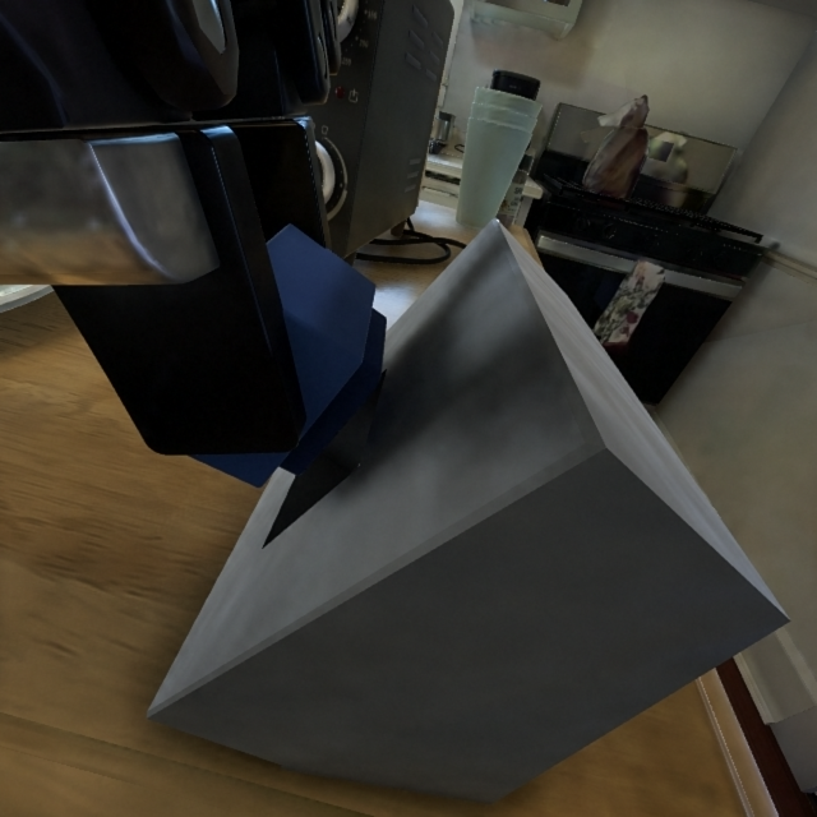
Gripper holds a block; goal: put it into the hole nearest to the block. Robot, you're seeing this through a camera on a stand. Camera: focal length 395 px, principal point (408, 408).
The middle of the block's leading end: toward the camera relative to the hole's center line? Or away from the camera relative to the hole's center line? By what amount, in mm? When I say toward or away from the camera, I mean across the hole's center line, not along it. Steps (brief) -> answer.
Leading end at (344, 393), hole at (328, 452)
Gap along the axis ≈ 6.6 mm
Pushed straight in, it lands at (371, 413)
Its miss has a component of 11.9 px toward the camera
Scale that way ≈ 1.2 px/mm
Offset = 11.9 / 1.2 = 9.9 mm
Answer: toward, 9.9 mm

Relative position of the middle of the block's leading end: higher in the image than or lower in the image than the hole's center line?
higher

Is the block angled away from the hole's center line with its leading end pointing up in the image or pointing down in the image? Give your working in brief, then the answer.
Leading end at (344, 393)
10 mm back along its center line: (297, 364)
If it were straight, that would be at (300, 360)
The difference has a component of 5.5 px down in the image
At about 5.54 px/mm, that's 5.5 / 5.54 = 1.0 mm
Its tail end leans asin(1.0 / 10) = 6° that way, so its leading end points up in the image
Answer: up

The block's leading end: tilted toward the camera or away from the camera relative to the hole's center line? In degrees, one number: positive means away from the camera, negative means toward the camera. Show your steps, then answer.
If it were straight, the block would be seen about 80° from end-on
It's seen about 78° from end-on
Its tail end leans 80 - 78 = 2° toward the camera, so its leading end points away from the camera
Answer: 2

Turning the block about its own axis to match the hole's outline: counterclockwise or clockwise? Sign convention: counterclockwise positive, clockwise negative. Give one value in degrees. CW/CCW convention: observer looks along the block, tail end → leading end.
-3

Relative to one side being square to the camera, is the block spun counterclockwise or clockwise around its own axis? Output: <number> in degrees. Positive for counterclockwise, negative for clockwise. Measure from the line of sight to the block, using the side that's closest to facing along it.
-33
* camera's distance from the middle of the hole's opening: 8.7 cm
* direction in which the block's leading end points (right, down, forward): [0.79, 0.50, 0.36]
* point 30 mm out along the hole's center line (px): (199, 366)
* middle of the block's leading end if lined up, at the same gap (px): (302, 435)
